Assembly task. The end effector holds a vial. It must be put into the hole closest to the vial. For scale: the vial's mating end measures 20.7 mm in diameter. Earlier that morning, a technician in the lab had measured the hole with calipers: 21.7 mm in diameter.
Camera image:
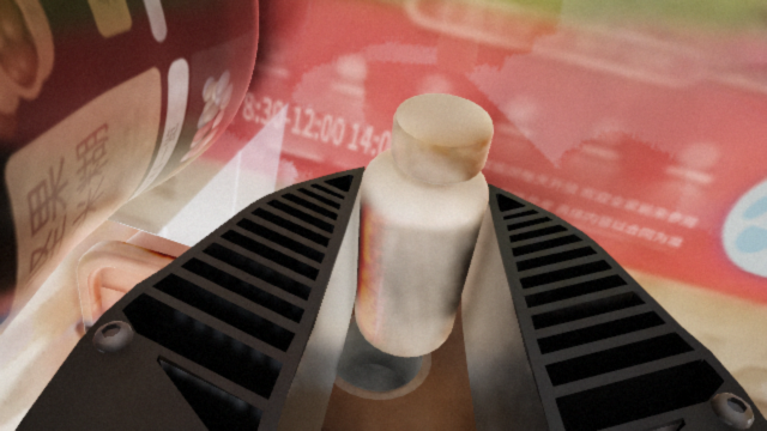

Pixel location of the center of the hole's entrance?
(375, 352)
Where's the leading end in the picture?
(403, 317)
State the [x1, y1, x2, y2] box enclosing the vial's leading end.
[355, 279, 451, 360]
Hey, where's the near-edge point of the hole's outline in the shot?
(369, 390)
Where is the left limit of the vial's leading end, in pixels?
(355, 309)
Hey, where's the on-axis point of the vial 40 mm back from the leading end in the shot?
(429, 166)
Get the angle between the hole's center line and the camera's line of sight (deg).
43°
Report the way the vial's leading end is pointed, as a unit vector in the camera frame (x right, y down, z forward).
[-0.07, 0.73, 0.68]
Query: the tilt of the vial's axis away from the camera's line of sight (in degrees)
36°
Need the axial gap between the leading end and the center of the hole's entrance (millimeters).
14.8 mm
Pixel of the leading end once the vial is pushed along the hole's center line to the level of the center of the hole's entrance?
(395, 365)
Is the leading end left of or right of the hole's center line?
Right
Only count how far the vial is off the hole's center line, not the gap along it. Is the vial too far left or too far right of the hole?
right
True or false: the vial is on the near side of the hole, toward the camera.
True
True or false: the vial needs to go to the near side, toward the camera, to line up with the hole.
False
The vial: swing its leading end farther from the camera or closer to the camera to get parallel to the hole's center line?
Closer
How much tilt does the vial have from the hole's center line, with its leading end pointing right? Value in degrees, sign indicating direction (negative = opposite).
0
